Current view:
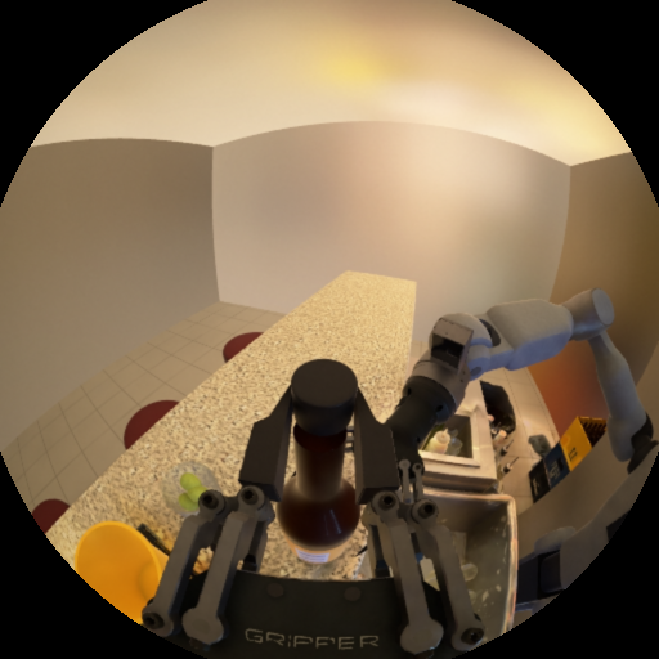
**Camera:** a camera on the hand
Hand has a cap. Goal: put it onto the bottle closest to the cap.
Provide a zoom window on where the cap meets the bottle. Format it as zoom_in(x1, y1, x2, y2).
zoom_in(240, 360, 370, 490)
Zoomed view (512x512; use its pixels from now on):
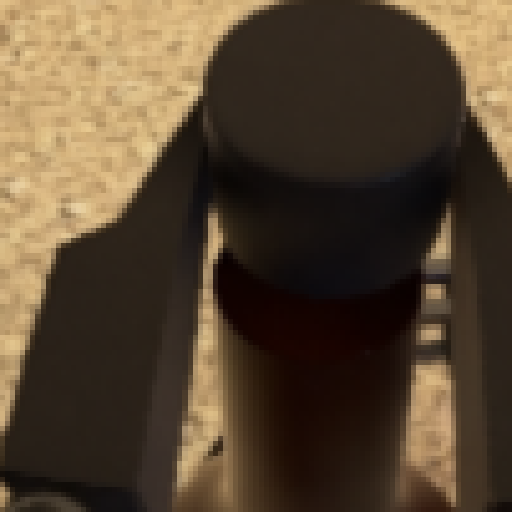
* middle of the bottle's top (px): [318, 271]
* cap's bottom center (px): [330, 199]
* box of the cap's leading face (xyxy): [214, 114, 445, 297]
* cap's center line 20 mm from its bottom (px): [334, 99]
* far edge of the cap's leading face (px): [332, 113]
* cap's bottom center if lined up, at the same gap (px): [319, 245]
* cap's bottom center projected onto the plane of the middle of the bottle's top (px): [329, 226]
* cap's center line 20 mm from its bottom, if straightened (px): [334, 86]

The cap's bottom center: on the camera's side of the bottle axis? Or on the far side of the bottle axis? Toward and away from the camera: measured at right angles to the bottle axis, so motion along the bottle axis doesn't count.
far side
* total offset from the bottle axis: 8.3 mm
